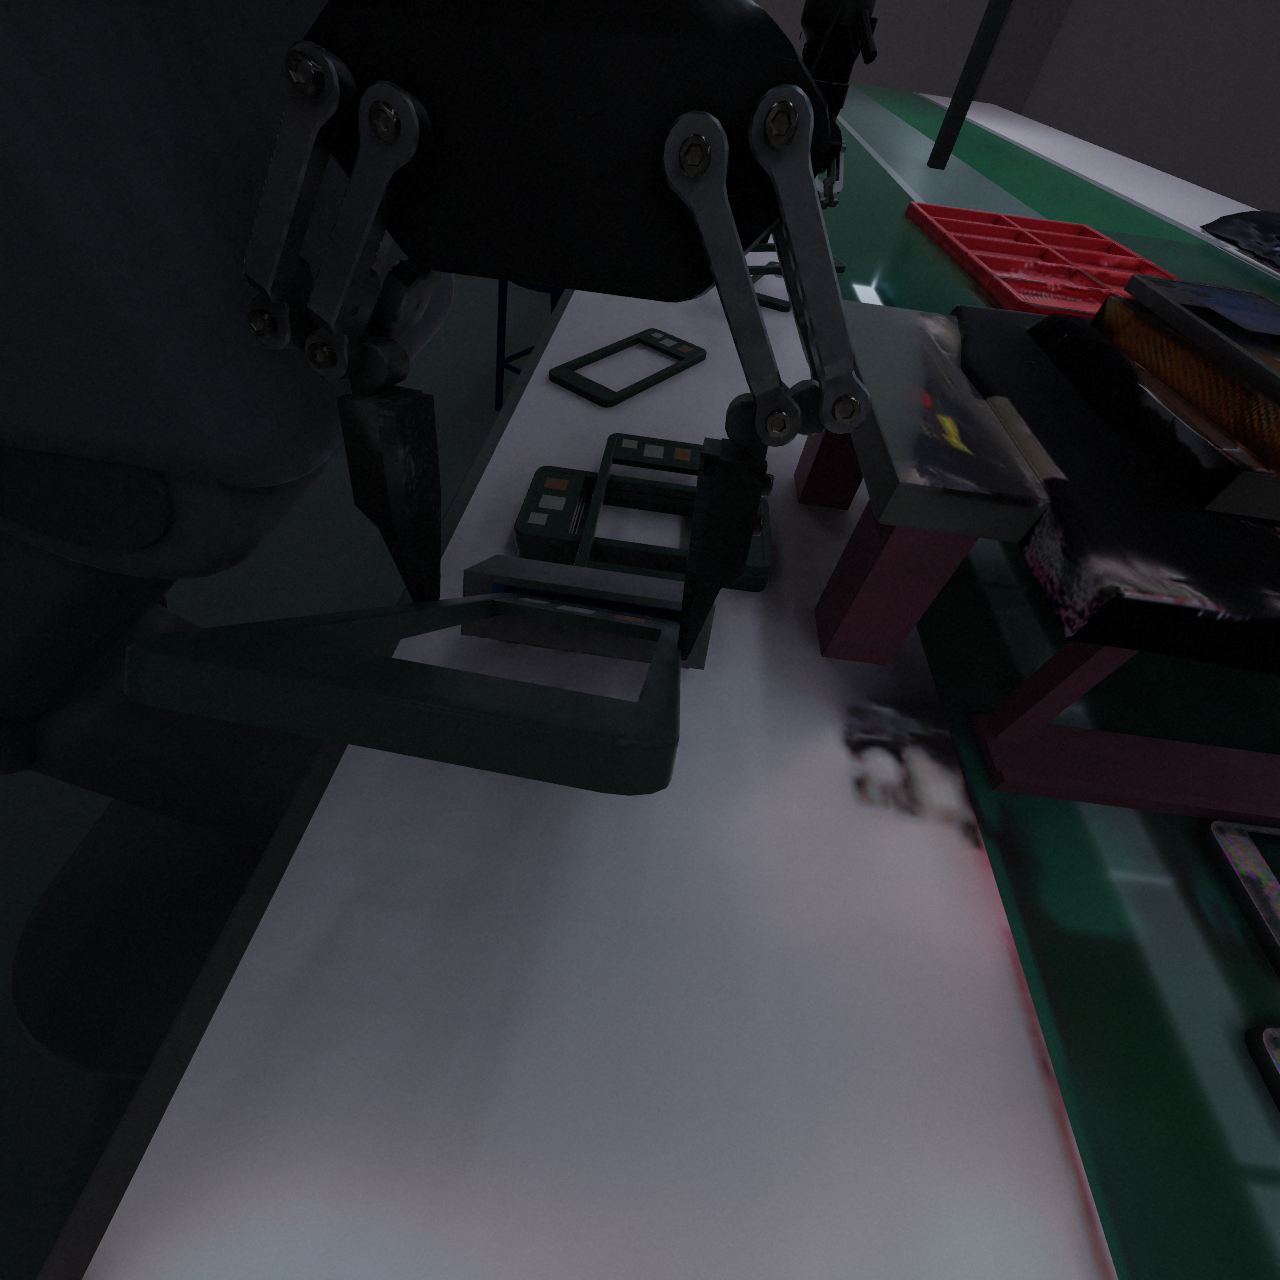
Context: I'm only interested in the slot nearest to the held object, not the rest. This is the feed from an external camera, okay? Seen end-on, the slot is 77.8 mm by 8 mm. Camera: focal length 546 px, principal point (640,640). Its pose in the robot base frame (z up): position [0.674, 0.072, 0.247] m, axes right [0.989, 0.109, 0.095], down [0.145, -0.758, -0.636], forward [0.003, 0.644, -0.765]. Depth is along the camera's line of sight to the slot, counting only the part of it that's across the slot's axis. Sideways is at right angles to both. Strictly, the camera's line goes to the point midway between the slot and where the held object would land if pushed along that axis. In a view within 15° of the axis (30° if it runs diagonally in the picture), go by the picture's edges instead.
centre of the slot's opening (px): (592,607)
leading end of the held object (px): (590,615)
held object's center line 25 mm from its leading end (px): (579,620)
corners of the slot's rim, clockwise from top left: (504,585), (682,611), (679,629), (502,603)
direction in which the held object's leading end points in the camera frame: [0.08, -0.13, 0.99]
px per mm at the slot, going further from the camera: 2.2
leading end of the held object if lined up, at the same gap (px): (590,610)
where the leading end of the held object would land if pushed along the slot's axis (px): (592,612)
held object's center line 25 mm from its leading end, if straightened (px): (582,631)

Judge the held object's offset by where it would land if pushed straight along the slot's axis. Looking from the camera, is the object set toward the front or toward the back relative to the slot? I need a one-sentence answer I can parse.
It is set toward the back.

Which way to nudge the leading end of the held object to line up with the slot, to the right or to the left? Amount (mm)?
1 mm left

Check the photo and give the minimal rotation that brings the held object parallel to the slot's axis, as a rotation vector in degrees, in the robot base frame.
[9, 2, 3]

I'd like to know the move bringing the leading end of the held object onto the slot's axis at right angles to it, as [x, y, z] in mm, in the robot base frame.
[-0.2, 1.1, 1.7]

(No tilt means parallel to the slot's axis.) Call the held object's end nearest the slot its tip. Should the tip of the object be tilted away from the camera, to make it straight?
No

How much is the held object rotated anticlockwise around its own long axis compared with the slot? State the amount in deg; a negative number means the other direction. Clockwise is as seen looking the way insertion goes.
-1

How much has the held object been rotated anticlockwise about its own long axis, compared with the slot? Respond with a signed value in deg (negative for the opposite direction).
-1

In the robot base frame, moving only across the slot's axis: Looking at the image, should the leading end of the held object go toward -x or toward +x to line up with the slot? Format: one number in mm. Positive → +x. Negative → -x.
0

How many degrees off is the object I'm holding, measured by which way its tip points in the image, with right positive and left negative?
6°

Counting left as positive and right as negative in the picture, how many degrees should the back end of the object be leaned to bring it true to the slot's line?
-6°
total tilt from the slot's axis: 10°
